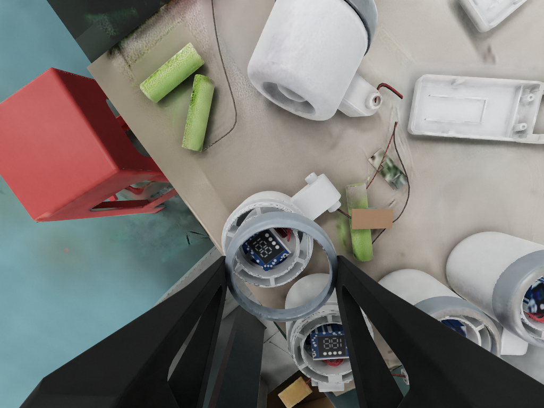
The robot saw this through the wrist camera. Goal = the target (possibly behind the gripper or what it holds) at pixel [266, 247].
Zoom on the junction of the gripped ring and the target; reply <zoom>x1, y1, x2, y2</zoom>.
<zoom>180, 160, 400, 380</zoom>
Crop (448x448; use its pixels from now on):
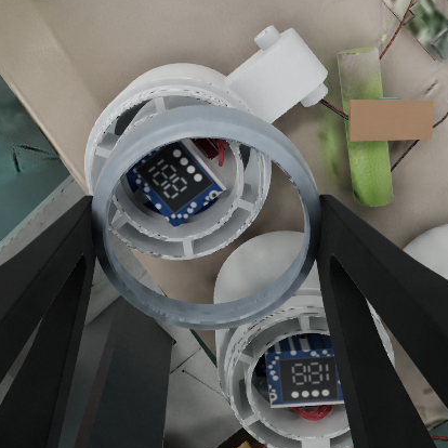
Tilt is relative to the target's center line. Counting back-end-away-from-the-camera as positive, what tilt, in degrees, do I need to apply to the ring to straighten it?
-3 degrees
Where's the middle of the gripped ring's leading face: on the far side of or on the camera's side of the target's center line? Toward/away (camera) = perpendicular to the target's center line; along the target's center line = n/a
far side
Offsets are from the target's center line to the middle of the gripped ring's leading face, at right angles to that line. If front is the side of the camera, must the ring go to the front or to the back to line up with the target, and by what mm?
To the front, 5 mm.
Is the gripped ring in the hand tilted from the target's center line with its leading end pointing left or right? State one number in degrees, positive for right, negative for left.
-1
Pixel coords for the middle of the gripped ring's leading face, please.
[205, 211]
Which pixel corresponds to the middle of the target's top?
[175, 179]
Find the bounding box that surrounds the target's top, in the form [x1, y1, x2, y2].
[87, 92, 263, 260]
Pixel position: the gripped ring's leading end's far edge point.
[196, 308]
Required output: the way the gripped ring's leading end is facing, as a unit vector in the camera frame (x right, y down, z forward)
[0.03, -0.21, 0.98]
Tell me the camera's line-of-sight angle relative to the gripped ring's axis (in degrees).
28 degrees
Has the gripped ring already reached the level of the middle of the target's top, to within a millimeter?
no
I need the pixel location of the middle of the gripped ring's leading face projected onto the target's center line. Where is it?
[172, 192]
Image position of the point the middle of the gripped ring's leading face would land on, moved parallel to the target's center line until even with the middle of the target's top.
[205, 197]
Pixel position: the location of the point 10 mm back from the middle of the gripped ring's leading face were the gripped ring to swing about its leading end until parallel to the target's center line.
[205, 229]
